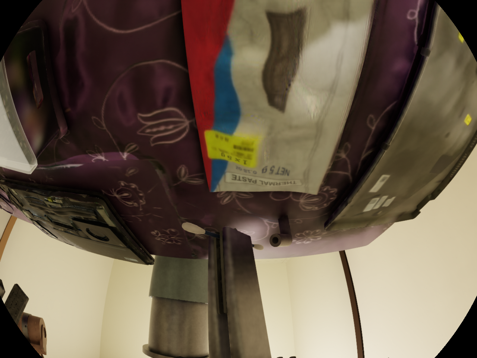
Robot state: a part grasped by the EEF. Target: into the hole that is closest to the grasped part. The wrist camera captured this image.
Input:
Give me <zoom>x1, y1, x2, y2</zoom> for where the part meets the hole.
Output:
<zoom>230, 190, 330, 290</zoom>
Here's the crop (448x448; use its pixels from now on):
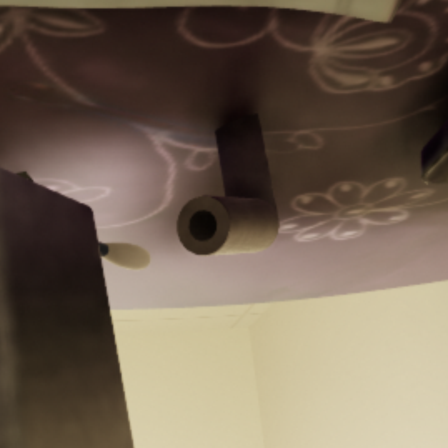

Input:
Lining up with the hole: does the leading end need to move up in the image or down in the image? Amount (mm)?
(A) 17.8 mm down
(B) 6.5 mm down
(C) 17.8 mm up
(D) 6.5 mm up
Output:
D

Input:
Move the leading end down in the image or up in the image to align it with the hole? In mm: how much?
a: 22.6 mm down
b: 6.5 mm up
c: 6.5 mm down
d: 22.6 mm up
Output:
b

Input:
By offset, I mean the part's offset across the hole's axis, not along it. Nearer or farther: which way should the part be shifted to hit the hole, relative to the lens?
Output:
Nearer

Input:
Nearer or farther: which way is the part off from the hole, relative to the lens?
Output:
Farther
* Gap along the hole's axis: 16.6 mm
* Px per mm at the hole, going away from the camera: 4.4
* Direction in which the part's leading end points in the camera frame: [0.59, 0.42, 0.69]
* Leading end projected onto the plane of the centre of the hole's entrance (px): (189, 258)
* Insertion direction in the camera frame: [0.63, 0.28, 0.72]
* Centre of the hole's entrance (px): (202, 225)
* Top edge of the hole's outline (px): (202, 209)

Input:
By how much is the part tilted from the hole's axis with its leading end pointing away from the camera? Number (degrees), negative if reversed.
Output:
2

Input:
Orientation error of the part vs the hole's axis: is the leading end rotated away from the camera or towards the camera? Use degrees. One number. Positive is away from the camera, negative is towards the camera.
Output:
2

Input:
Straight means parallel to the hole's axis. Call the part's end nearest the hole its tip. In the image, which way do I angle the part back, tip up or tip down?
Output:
Tip up

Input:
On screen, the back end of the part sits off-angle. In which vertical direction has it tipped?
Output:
Up
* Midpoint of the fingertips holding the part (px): (3, 205)
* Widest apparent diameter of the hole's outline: 32 px
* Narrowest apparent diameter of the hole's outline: 28 px
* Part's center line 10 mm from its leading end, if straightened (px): (115, 261)
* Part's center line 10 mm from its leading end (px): (118, 253)
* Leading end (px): (146, 260)
